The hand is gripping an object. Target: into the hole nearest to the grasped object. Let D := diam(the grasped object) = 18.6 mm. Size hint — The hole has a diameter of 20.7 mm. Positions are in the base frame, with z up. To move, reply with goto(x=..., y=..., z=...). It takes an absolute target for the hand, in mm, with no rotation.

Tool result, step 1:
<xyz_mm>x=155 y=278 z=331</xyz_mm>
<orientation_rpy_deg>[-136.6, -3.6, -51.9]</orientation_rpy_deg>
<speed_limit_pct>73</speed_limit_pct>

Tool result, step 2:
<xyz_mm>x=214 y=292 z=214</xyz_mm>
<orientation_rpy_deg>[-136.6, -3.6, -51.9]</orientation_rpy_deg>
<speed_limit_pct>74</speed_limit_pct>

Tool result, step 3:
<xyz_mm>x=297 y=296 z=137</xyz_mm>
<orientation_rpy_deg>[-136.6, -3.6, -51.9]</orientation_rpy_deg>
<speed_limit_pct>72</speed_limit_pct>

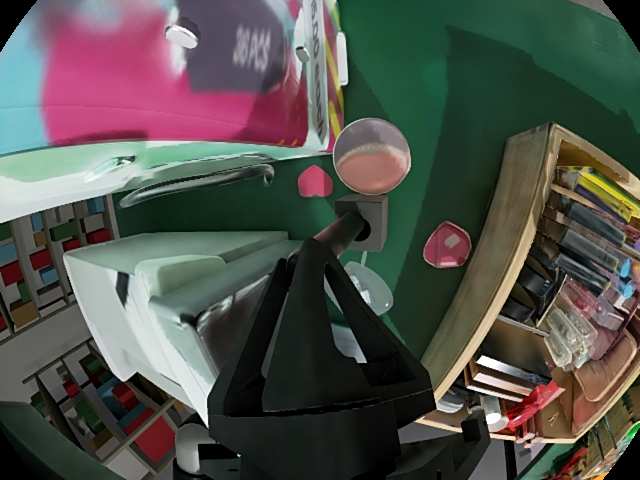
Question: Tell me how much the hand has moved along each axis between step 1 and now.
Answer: x=142 y=18 z=-194
